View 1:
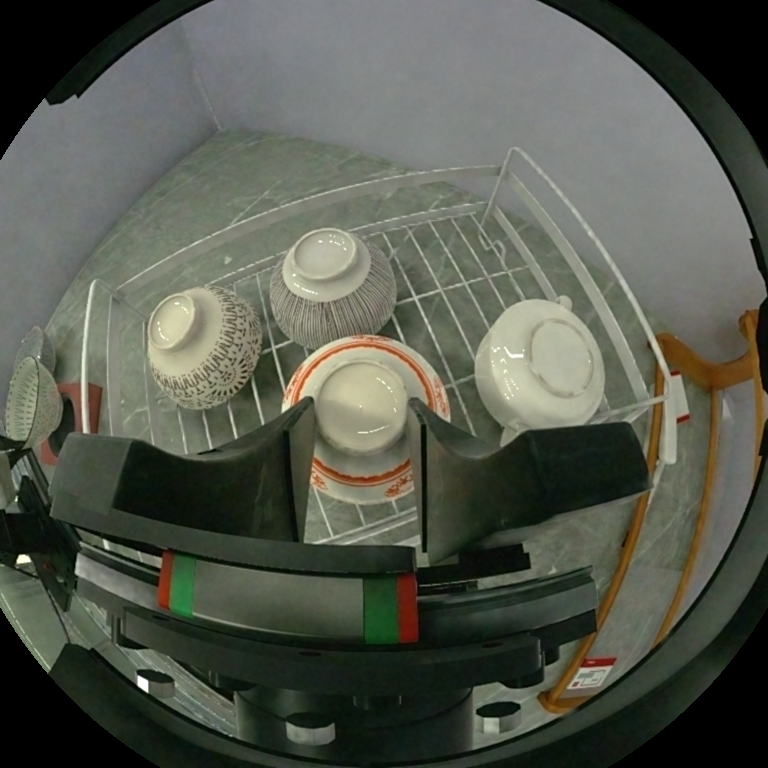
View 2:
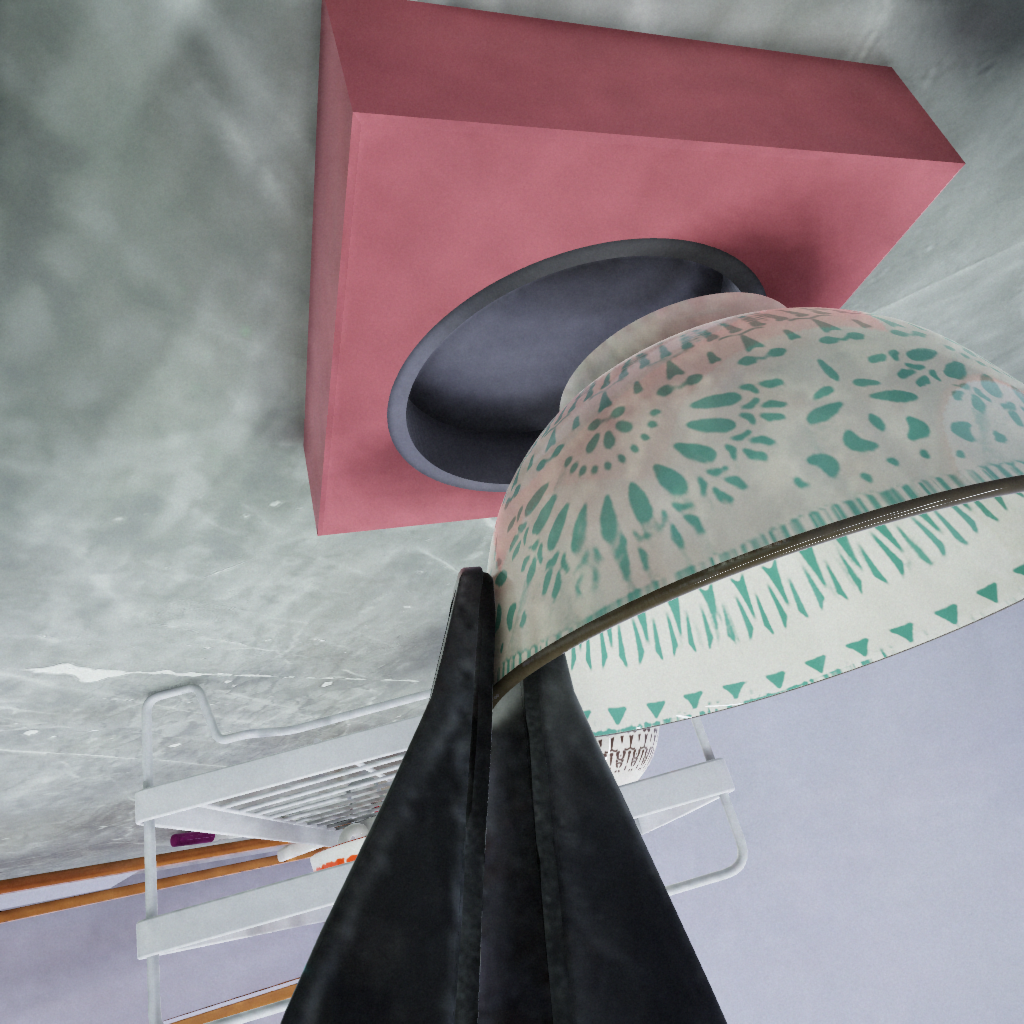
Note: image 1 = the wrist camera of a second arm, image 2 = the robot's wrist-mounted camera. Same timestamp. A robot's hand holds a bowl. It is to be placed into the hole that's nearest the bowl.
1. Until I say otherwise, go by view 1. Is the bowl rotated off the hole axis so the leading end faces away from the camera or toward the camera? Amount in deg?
0°

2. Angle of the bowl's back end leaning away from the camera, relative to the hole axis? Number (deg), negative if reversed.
0

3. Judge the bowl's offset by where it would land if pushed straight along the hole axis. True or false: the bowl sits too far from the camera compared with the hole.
True

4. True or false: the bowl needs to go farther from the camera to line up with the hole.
False
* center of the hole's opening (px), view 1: (60, 424)
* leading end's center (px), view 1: (54, 411)
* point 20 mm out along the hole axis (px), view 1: (49, 422)
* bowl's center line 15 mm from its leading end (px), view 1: (46, 409)
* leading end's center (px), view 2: (675, 378)
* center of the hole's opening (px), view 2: (579, 391)
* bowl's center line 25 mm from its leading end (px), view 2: (716, 474)
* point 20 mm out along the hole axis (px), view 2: (606, 464)
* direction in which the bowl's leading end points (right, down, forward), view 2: [-0.24, -0.87, 0.43]
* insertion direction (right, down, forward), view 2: [-0.25, -0.87, 0.43]
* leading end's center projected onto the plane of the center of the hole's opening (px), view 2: (664, 353)
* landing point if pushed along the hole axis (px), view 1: (57, 412)

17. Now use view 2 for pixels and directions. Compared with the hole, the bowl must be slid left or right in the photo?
Left

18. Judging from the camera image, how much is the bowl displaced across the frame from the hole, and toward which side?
21 mm toward the right

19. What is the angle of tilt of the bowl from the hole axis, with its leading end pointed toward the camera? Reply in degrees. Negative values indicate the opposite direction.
0
